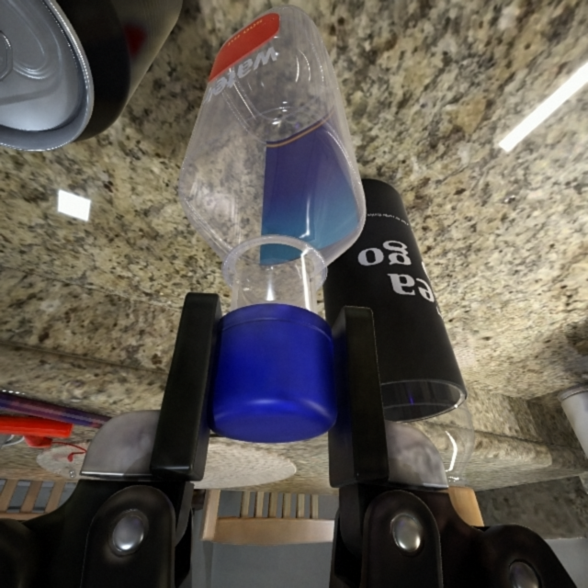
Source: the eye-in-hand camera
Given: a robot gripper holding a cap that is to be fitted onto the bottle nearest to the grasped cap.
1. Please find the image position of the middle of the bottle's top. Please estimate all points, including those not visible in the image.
(273, 326)

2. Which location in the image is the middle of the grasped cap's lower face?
(273, 336)

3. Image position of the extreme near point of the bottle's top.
(274, 299)

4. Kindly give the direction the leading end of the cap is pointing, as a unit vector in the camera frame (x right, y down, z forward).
[-0.01, -0.80, 0.60]

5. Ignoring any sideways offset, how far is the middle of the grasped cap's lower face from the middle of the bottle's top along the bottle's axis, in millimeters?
5.9 mm

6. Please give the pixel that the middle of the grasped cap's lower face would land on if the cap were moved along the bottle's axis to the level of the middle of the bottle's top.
(273, 317)

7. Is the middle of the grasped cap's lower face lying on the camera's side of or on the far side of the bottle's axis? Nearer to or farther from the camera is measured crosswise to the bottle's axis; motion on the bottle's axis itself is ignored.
camera's side

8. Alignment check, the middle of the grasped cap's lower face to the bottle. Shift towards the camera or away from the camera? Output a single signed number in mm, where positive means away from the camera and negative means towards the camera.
4.5

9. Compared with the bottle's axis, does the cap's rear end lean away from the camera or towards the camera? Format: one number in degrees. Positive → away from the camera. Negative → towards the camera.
0

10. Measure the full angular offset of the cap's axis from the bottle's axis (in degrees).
1
